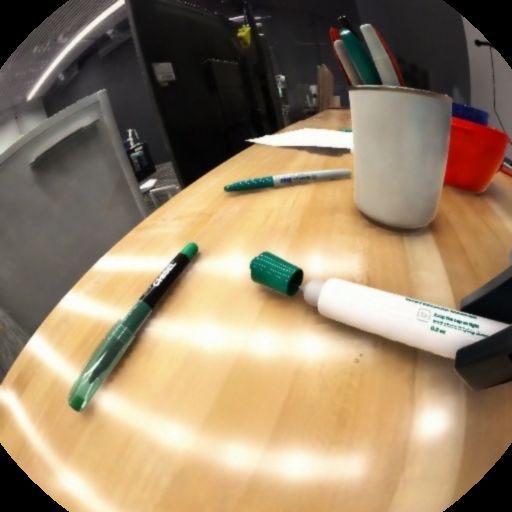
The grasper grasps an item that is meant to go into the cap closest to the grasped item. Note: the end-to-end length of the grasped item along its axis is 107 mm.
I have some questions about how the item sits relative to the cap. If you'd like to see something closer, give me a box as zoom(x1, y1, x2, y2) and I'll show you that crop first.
zoom(280, 220, 420, 360)
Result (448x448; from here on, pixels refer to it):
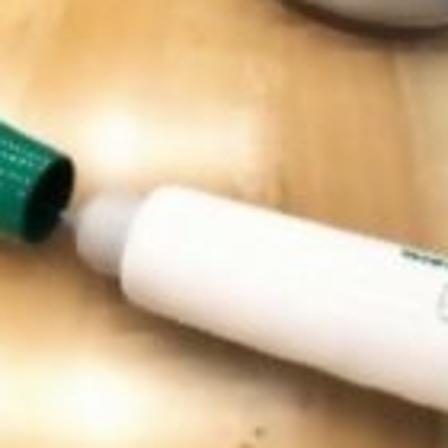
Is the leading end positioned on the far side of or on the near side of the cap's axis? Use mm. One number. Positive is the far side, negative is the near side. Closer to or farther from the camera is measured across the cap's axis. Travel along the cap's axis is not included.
1.4
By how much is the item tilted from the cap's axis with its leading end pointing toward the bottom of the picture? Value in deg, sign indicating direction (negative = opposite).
6
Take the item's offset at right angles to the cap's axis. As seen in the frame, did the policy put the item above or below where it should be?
Below
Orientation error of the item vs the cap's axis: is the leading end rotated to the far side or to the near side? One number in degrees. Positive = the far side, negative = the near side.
7
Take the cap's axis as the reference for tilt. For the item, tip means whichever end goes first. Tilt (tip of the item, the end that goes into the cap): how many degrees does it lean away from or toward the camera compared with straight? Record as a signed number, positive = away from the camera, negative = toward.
7°
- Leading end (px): (61, 214)
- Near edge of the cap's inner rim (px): (31, 192)
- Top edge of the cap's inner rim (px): (68, 160)
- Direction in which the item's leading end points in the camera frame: [-0.70, -0.19, 0.69]
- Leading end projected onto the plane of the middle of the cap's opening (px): (50, 209)
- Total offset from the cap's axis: 1.8 mm
